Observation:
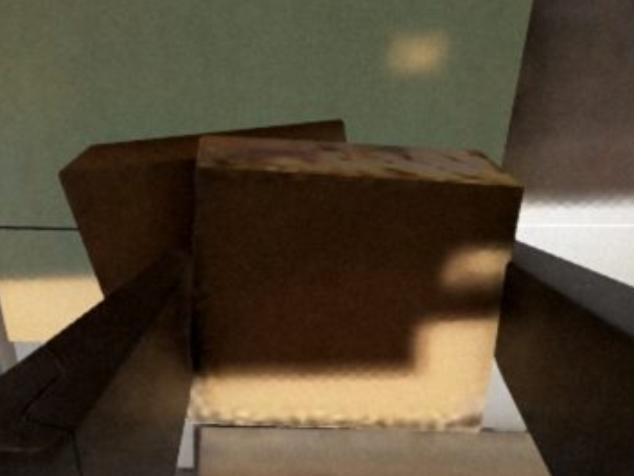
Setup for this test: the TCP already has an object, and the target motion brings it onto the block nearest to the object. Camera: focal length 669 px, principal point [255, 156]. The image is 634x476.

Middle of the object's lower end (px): [330, 261]
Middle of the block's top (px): [224, 268]
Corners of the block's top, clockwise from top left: [54, 174], [338, 126], [371, 350], [132, 383]
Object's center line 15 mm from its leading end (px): [339, 320]
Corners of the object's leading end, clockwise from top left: [197, 130], [502, 148], [446, 375], [192, 361]
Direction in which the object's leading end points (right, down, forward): [0.02, -0.44, 0.90]
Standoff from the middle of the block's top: 3.1 mm
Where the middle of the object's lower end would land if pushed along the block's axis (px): [328, 250]
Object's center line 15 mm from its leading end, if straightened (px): [339, 321]
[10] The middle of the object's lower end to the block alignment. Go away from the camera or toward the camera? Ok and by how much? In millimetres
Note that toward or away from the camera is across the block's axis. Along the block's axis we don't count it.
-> Away, 3.1 mm
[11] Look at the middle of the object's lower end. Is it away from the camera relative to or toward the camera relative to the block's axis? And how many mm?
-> Toward, 3.1 mm
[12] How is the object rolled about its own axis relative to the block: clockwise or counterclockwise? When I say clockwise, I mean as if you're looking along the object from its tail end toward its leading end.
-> Clockwise
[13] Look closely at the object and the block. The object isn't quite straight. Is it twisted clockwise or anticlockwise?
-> clockwise
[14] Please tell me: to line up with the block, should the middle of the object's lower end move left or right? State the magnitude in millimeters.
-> Left, 18.2 mm
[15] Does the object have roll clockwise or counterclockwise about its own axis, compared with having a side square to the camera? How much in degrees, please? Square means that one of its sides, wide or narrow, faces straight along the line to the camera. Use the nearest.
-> Clockwise, 13°
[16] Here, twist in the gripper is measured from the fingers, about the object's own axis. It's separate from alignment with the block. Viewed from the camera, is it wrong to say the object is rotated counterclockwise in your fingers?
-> Yes
